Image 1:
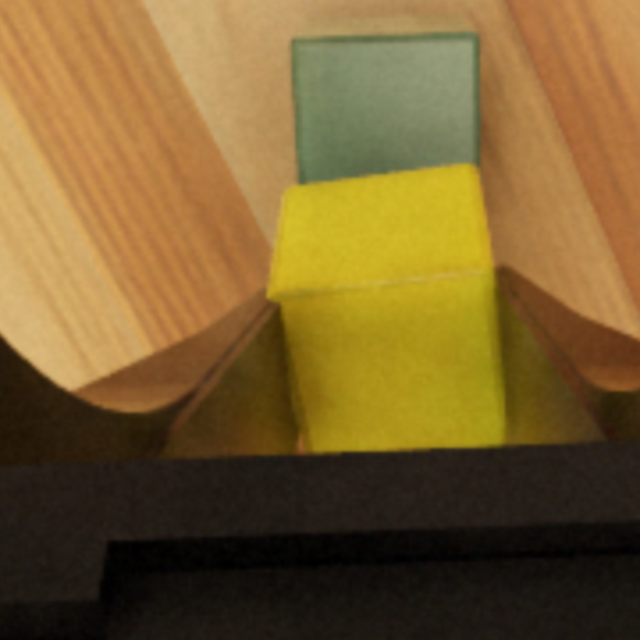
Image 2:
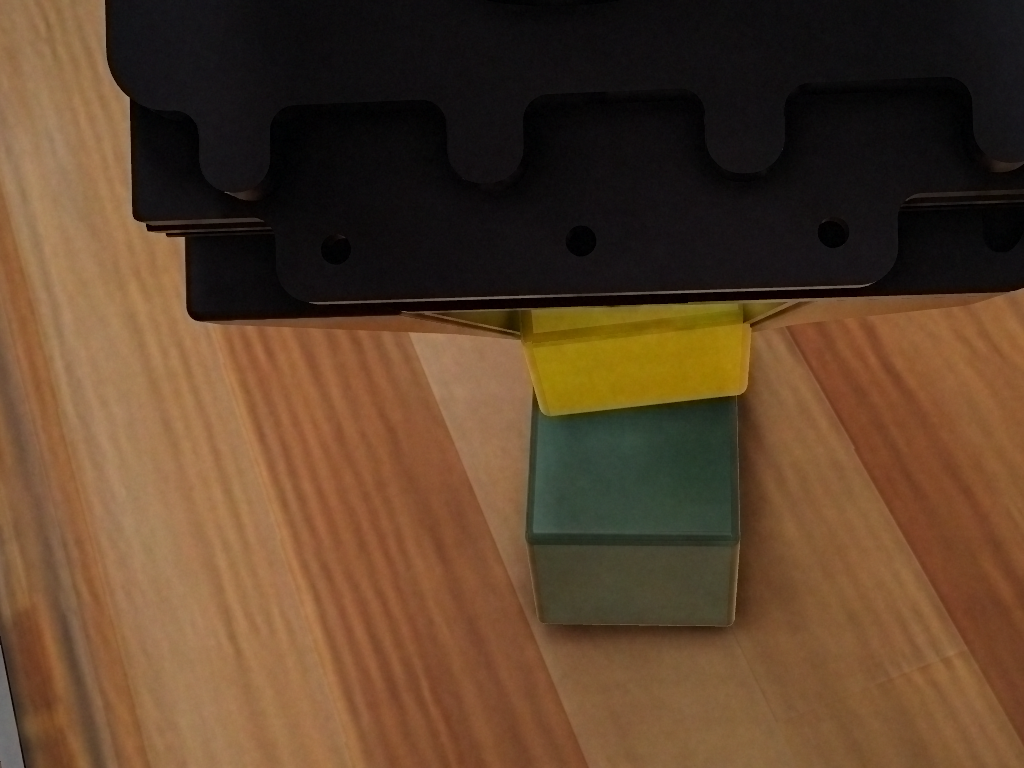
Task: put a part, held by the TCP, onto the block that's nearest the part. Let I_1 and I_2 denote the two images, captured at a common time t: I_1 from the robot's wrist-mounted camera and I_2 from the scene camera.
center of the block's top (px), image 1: (390, 221)
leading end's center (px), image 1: (393, 258)
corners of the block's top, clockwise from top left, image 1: (287, 38), (481, 31), (484, 388), (308, 394)
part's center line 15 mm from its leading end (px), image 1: (394, 314)
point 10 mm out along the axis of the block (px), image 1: (391, 239)
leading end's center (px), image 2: (632, 308)
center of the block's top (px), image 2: (634, 358)
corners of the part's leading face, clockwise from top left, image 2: (523, 224), (721, 200), (748, 396), (541, 420)
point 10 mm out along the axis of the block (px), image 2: (632, 319)
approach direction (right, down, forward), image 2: [0.08, 0.55, 0.83]
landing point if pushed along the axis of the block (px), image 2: (635, 366)
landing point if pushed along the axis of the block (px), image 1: (392, 230)
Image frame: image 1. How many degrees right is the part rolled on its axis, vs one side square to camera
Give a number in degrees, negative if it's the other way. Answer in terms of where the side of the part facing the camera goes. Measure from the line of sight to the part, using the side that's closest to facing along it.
-7
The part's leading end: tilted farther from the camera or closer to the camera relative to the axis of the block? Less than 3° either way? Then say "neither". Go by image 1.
closer
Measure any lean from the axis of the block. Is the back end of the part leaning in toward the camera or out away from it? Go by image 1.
away
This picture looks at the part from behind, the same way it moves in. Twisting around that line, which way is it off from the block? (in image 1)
Counterclockwise.
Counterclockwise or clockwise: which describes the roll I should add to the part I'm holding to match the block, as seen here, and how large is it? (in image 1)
Clockwise, 6°.
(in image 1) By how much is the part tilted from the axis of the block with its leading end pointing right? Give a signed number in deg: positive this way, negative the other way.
1
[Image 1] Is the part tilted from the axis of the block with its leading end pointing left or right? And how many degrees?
1° right
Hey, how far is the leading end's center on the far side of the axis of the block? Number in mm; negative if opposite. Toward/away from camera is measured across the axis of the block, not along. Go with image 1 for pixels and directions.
1.6
